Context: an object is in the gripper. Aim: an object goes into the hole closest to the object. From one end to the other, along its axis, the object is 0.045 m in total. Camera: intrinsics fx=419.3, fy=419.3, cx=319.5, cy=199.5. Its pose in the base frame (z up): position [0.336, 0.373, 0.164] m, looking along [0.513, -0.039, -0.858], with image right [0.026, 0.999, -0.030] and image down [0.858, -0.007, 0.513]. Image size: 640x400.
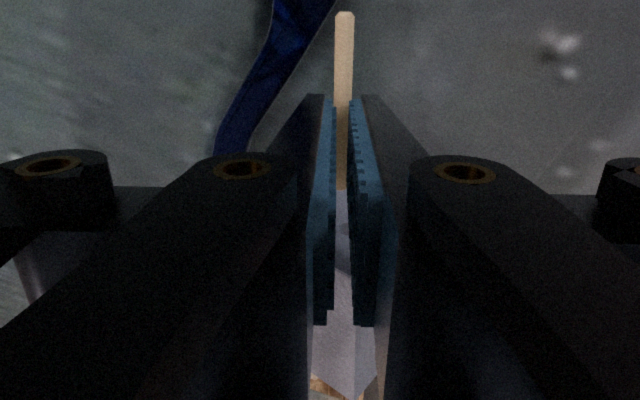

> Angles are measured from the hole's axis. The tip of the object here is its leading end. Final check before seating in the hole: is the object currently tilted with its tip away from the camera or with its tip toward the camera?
It is tilted with its tip 4.8° toward the camera.
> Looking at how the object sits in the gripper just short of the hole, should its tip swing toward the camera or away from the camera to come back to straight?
Its tip should swing 4.8° away from the camera.
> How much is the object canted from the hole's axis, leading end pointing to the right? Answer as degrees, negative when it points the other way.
-1.4
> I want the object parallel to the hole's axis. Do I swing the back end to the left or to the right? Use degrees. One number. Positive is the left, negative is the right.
1.4
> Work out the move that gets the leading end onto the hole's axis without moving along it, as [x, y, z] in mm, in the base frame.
[0.0, 2.7, 0.0]
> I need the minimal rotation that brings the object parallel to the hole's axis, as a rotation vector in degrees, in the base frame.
[0, 5, 1]
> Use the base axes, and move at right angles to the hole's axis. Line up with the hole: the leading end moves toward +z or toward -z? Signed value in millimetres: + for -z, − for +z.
0
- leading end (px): [340, 188]
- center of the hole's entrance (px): [349, 228]
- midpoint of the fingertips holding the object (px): [341, 142]
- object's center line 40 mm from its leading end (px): [344, 33]
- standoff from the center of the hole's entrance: 14 mm
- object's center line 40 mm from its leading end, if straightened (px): [340, 35]
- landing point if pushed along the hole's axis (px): [340, 229]
